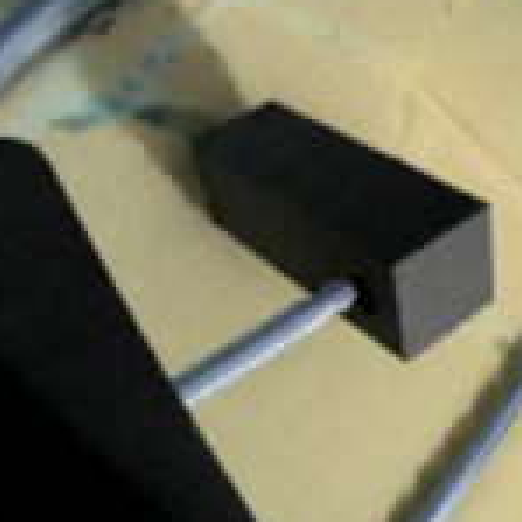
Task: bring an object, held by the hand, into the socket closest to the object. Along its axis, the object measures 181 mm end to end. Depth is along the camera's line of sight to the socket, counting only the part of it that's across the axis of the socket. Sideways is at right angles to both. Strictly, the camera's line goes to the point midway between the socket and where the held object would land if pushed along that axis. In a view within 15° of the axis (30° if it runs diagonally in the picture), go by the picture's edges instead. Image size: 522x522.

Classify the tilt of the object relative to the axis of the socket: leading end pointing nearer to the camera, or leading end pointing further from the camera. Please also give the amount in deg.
nearer, 6.6 degrees
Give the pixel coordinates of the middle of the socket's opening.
(361, 293)
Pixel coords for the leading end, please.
(349, 288)
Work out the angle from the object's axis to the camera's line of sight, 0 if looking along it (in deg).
71.6 degrees
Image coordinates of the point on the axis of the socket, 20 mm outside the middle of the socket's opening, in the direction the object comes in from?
(290, 338)
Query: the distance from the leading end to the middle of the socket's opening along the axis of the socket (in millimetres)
3.1 mm
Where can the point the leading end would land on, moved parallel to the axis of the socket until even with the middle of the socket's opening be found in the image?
(360, 281)
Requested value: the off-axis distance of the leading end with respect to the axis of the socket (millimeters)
3.5 mm
